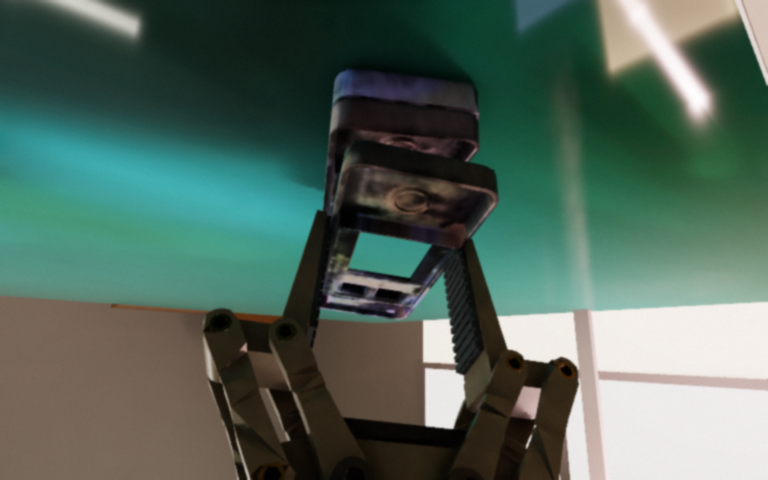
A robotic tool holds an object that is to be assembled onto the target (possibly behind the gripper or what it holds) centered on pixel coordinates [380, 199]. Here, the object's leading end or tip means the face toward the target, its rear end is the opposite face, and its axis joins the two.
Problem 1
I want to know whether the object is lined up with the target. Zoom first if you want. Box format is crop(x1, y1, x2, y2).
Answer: crop(290, 70, 580, 360)
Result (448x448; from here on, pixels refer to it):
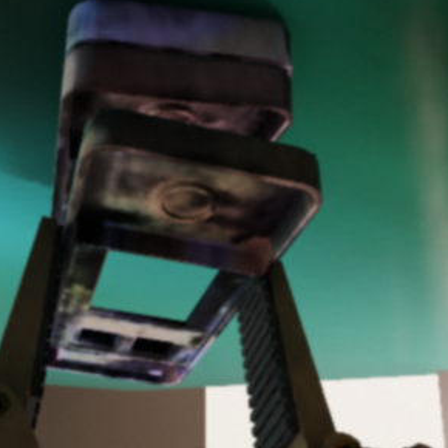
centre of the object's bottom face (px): (147, 268)
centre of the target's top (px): (140, 199)
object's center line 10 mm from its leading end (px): (145, 296)
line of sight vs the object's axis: 59°
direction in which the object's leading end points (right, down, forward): [0.06, -0.85, 0.53]
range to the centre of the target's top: 20.6 cm
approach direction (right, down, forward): [0.02, -0.97, 0.26]
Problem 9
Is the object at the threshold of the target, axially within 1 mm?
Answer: no
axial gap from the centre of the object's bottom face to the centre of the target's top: 24.1 mm
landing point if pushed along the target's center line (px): (148, 195)
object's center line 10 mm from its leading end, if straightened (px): (146, 299)
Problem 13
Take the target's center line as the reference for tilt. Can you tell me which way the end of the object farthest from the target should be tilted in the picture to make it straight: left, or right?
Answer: Right
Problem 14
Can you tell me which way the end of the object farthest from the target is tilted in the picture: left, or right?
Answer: Left
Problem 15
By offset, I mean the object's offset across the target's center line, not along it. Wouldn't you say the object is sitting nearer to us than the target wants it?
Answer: Yes
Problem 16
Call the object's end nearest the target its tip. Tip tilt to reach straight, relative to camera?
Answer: 17° toward the camera.
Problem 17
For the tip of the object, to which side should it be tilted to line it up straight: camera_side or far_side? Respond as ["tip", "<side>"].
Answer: ["tip", "camera_side"]
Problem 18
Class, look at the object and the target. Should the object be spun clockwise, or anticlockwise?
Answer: anticlockwise
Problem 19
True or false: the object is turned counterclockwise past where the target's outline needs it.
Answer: False
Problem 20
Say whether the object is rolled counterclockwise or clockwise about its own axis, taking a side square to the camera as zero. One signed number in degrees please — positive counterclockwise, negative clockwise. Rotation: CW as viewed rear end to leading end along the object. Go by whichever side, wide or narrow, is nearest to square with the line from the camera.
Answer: -11
